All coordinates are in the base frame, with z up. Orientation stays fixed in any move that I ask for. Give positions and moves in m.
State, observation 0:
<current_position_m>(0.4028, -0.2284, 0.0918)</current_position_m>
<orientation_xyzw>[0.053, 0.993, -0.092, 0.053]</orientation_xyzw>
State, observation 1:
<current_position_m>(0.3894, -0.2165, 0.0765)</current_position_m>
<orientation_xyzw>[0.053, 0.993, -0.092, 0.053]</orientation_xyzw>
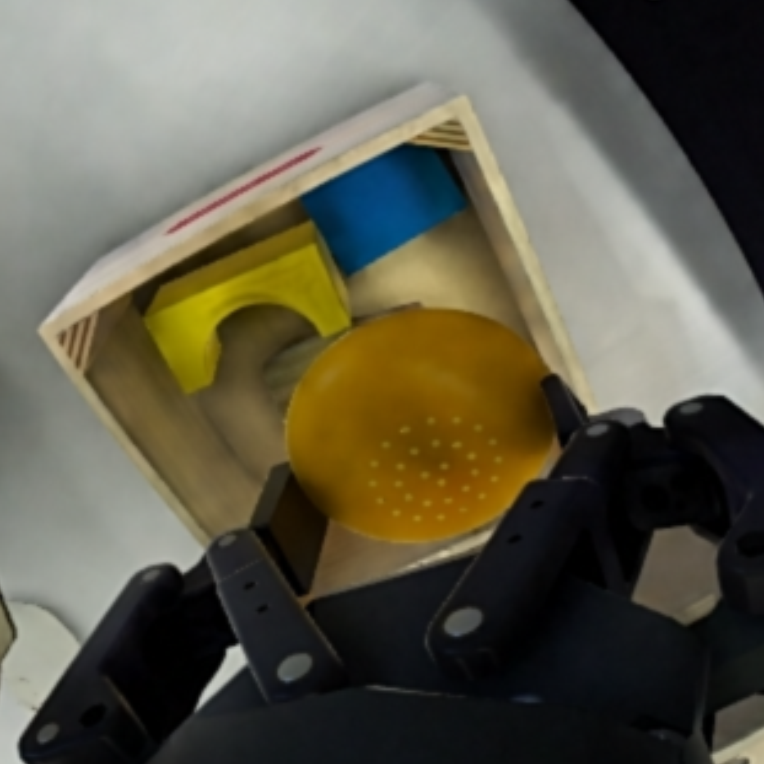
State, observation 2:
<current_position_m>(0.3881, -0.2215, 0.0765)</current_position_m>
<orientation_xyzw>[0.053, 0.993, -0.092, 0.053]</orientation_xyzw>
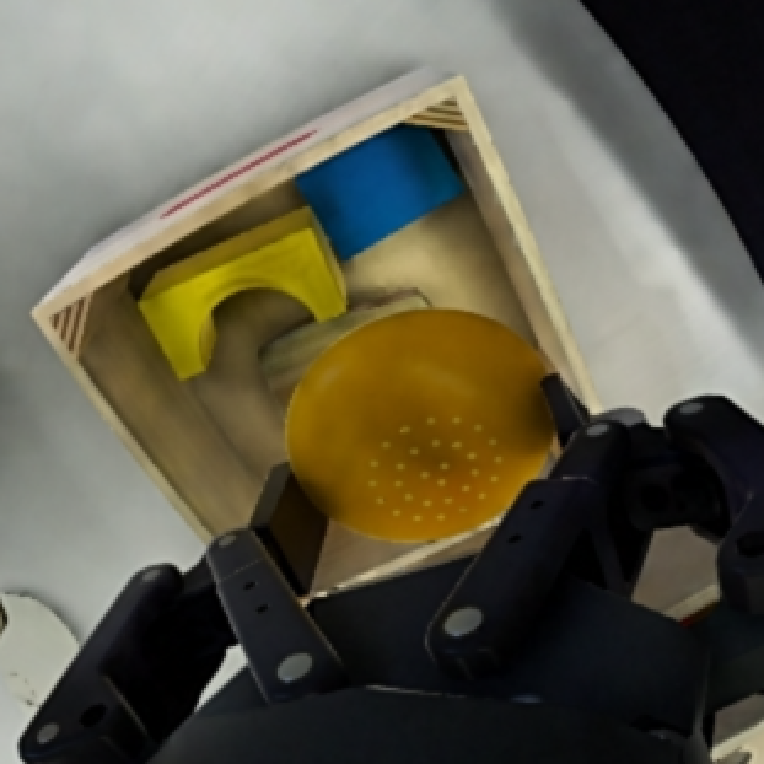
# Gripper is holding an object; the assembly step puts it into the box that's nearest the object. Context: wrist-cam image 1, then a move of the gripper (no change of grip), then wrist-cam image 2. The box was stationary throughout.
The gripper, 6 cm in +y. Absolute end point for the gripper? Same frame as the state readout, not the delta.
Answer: (0.3881, -0.1615, 0.0765)

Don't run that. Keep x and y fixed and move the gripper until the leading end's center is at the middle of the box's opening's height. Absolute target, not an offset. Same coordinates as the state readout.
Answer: (0.3881, -0.2215, 0.0615)
